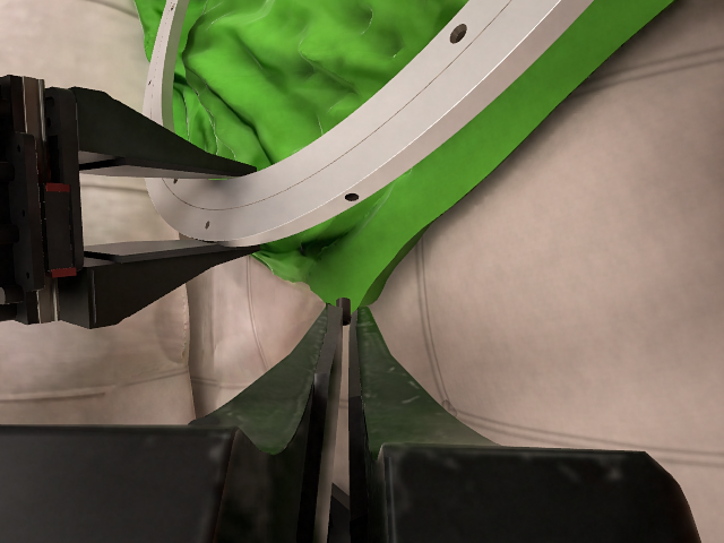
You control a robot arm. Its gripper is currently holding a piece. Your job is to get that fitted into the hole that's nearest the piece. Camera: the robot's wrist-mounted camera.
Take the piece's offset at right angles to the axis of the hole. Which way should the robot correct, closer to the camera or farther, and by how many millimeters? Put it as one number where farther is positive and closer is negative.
-4.4 mm

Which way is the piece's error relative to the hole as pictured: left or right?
Left

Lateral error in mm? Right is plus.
-3.4 mm
